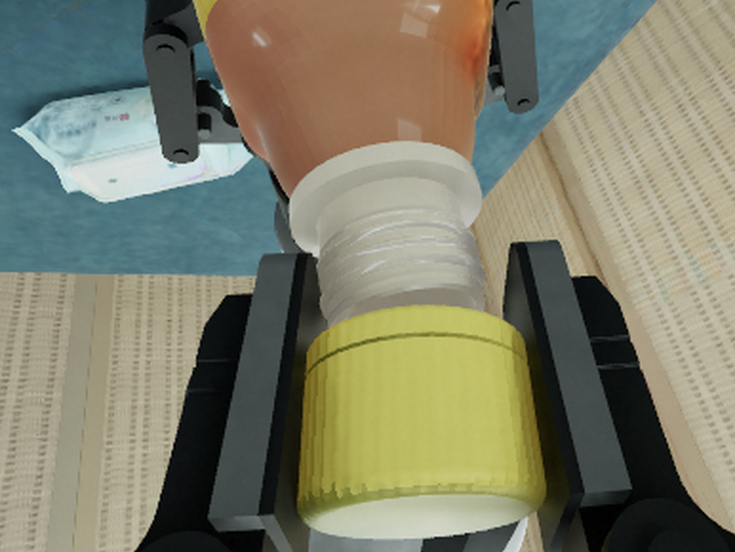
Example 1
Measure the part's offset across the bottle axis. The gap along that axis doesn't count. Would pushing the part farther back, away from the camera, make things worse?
No
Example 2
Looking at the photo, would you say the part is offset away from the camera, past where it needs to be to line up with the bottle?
No
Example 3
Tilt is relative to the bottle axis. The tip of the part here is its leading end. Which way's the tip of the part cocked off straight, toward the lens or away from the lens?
Away
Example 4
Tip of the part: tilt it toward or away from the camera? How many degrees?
Toward, 5°
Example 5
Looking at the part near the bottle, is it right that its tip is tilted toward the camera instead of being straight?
No
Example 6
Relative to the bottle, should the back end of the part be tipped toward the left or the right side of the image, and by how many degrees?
Toward the right side, 8 degrees
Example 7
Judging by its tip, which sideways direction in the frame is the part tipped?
Right
